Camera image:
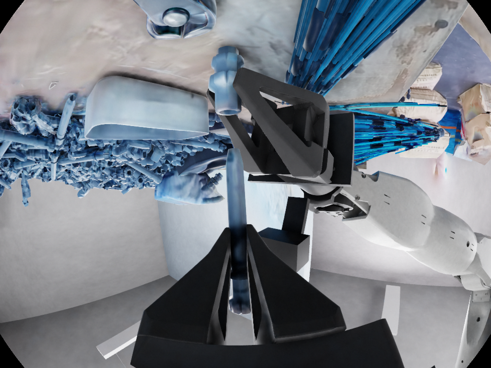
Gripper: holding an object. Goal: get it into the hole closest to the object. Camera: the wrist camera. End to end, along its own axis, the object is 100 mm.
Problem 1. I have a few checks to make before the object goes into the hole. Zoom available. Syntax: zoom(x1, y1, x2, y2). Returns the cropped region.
zoom(130, 70, 280, 220)
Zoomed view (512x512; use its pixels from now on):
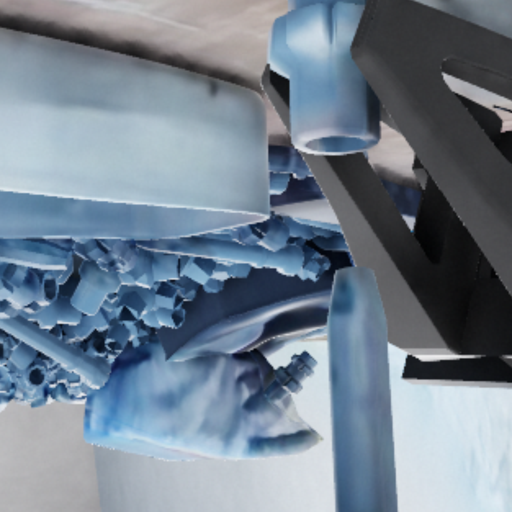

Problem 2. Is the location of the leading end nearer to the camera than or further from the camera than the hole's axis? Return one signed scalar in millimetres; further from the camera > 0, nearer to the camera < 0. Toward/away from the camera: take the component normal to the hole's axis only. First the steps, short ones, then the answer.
Leading end at (353, 271), hole at (336, 144)
Gap along the axis ≈ 21.7 mm
Pushed straight in, it lands at (349, 152)
Its miss has a component of 8.7 px further from the camera
Scale that way ≈ 1.45 px/mm
Offset = 8.7 / 1.45 = 6.0 mm
Final answer: +6.0

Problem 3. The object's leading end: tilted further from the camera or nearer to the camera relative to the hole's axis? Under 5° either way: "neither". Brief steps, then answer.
If it were straight, the object would be seen about 86° from end-on
It's seen about 75° from end-on
Its tail end leans 86 - 75 = 11° nearer to the camera, so its leading end points further from the camera
Final answer: Further

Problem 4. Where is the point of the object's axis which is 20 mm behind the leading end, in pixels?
(359, 385)

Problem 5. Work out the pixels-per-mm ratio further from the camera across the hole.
1.5

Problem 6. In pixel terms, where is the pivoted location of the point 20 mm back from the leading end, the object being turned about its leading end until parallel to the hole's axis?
(359, 385)
